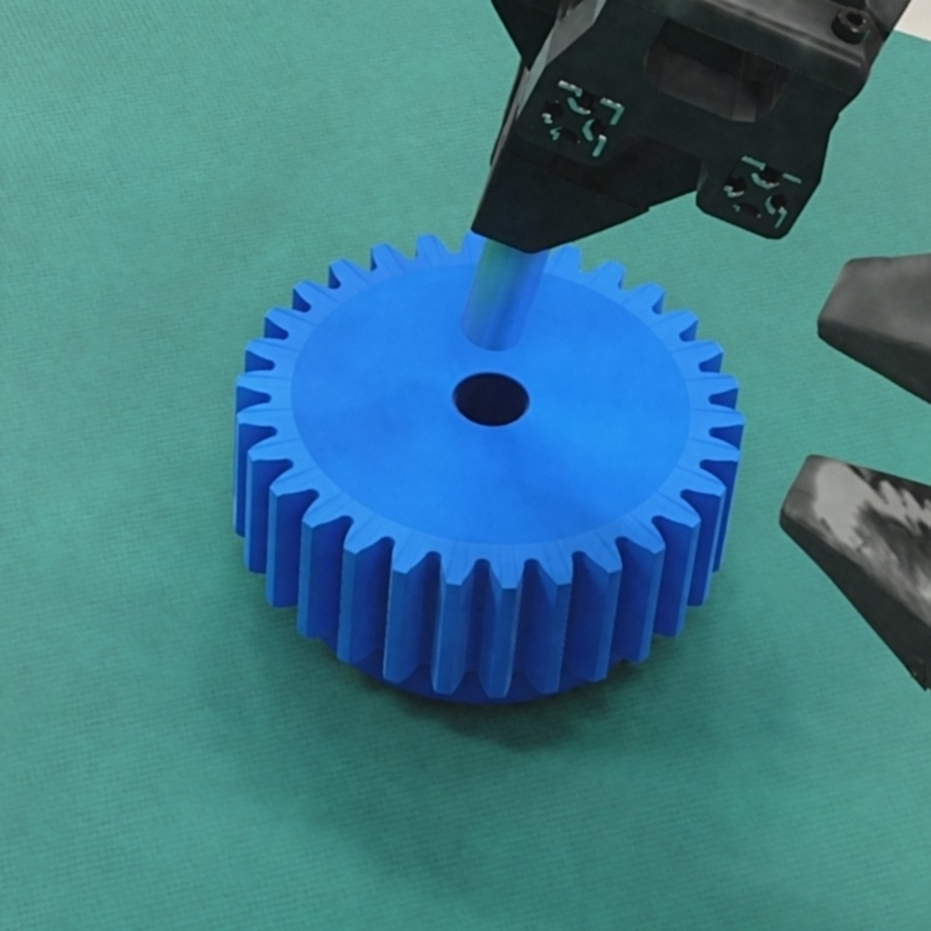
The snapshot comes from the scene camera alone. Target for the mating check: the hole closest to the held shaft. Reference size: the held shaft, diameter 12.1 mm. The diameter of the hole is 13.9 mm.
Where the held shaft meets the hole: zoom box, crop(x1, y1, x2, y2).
crop(370, 210, 620, 460)
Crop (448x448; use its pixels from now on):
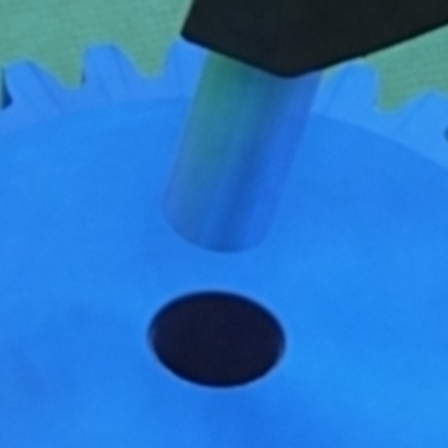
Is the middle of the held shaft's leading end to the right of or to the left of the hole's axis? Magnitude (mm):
1.4 mm left
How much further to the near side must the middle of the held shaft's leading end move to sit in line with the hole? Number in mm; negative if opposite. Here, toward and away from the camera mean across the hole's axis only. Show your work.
Lower end at (215, 213), hole at (216, 338)
Gap along the axis ≈ 14.8 mm
Pushed straight in, it lands at (206, 314)
Its miss has a component of 22.8 px to the far side
Scale that way ≈ 6.49 px/mm
Offset = 22.8 / 6.49 = 3.5 mm
Final answer: 3.5
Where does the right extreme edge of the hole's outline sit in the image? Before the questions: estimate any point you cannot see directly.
(282, 344)
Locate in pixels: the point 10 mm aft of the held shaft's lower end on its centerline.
(237, 146)
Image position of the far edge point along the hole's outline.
(221, 293)
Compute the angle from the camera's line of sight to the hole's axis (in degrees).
46
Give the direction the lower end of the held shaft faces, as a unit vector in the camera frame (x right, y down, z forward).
[-0.22, 0.67, 0.71]
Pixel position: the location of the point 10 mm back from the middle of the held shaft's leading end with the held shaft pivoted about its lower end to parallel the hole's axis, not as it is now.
(222, 143)
